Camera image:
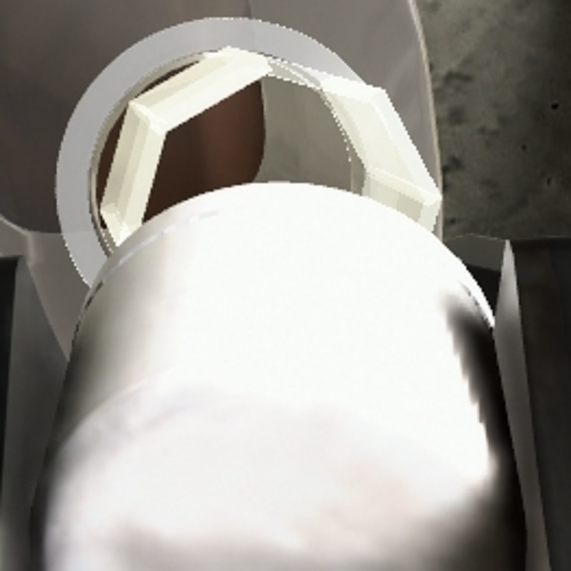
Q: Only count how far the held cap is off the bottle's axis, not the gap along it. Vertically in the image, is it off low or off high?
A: Low
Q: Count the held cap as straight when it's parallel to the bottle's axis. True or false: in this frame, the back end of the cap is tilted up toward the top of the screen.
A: False
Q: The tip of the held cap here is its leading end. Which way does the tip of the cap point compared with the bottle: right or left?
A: Right
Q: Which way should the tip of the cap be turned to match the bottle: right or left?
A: Left
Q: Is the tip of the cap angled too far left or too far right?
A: Too far right
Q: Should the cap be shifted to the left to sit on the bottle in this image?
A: No
